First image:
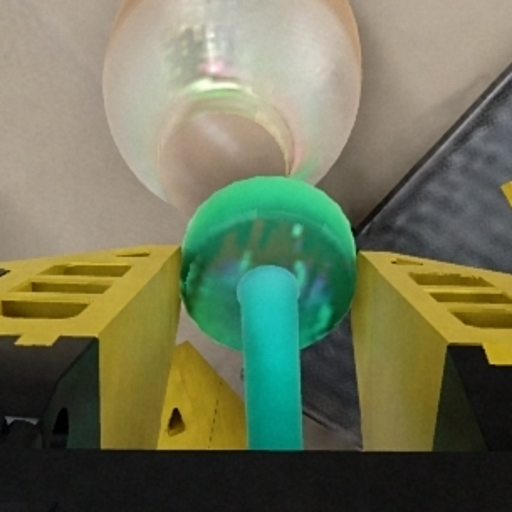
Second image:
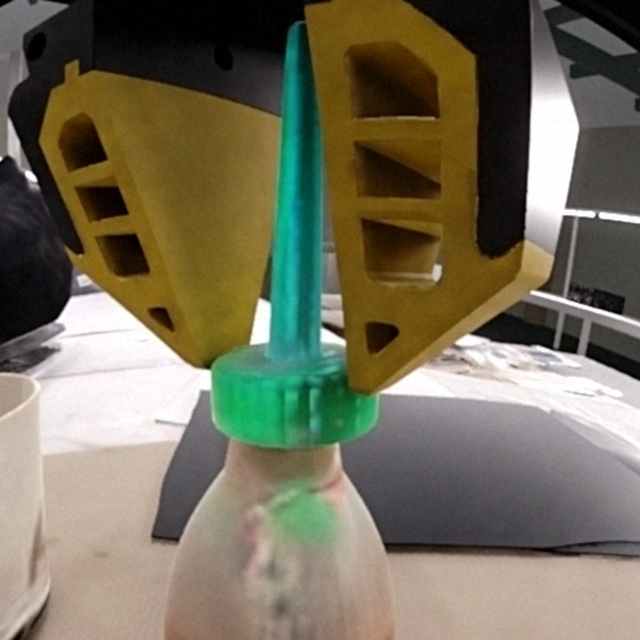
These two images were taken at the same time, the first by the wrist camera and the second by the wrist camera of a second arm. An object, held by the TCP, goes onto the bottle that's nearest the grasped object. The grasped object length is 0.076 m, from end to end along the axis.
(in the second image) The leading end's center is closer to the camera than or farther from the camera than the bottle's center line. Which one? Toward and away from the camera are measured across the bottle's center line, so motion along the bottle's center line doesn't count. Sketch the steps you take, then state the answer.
The second image: leading end at x=295, y=417, bottle at x=284, y=432
The first image: leading end at x=269, y=248, bottle at x=223, y=171
Let g be the gap along the axis, d the offset away from the second image's camera, and s the offset to the right in the second image
s ≈ 2.0 mm
In the second image it looks 3.2 mm out along the axis: 0.94 g + 0.33 d = 3.2
In the first image it looks 13.6 mm out along the axis: 0.42 g - 0.75 d - 0.51 s = 13.6
Solving: g = 8.6 mm, d = -14.7 mm
=> Closer

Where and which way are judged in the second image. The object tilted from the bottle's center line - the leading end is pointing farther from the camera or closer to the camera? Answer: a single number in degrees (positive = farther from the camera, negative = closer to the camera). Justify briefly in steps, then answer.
If it were straight, the object would be seen about 72° from end-on
It's seen about 69° from end-on
Its rear end leans 72 - 69 = 3° closer to the camera, so its leading end points farther from the camera
=> +3

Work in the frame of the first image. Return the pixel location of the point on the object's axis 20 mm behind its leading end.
x=268, y=317

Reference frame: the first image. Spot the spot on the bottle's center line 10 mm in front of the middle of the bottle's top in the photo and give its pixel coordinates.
x=221, y=195

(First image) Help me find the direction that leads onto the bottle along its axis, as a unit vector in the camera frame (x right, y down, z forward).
[-0.10, -0.32, 0.94]

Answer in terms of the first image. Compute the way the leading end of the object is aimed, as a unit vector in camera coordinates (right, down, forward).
[-0.08, -0.39, 0.92]

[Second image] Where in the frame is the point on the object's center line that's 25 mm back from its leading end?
x=293, y=291

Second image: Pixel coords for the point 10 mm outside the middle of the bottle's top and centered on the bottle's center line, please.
x=286, y=390

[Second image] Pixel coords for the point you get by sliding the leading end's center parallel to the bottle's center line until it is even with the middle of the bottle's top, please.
x=293, y=457

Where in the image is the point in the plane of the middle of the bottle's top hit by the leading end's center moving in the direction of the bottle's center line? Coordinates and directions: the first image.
x=268, y=226

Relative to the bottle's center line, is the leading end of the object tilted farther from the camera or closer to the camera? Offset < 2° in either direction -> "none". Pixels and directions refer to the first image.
Closer

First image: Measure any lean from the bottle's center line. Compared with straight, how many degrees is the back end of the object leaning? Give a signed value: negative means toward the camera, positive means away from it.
+4°

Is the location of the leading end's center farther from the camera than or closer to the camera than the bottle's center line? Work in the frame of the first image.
Farther

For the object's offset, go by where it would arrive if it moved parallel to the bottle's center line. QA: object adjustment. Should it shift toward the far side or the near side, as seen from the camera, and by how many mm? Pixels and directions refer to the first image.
Near side, 11.6 mm
